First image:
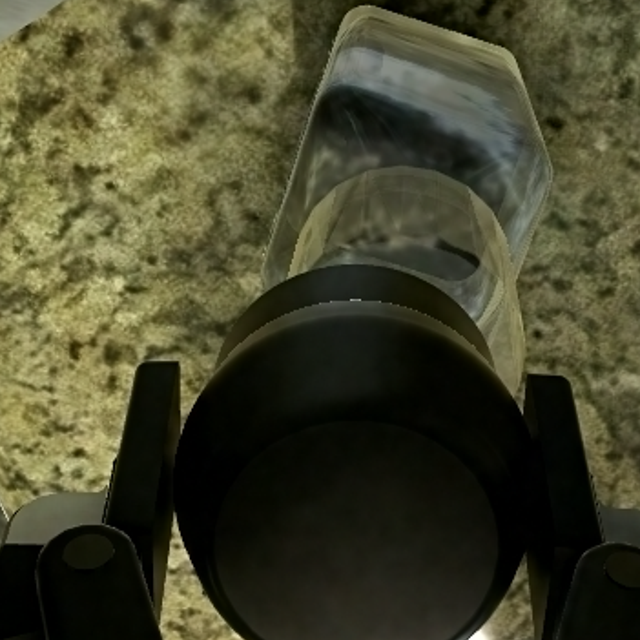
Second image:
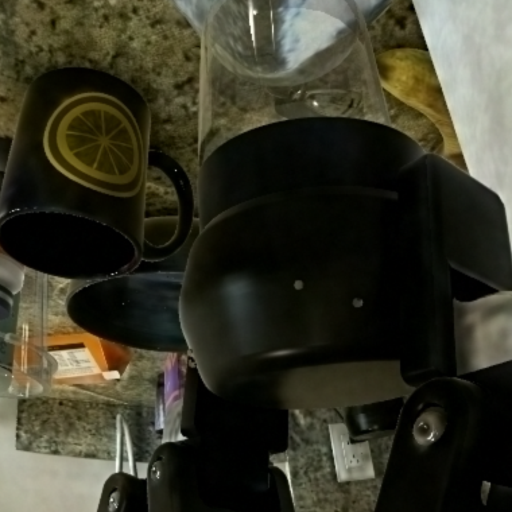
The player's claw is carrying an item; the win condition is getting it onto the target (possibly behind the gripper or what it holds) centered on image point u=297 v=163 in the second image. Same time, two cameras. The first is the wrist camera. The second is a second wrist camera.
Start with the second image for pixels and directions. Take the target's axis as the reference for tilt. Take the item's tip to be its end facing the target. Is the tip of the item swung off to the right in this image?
Yes.

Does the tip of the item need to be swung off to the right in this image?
No.

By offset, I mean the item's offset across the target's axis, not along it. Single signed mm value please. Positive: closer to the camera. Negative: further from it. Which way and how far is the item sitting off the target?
6.9

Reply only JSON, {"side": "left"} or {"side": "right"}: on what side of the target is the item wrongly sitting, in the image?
{"side": "right"}

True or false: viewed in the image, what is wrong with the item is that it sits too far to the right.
True

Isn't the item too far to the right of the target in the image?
Yes

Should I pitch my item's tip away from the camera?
Yes.

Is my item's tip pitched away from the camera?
No.
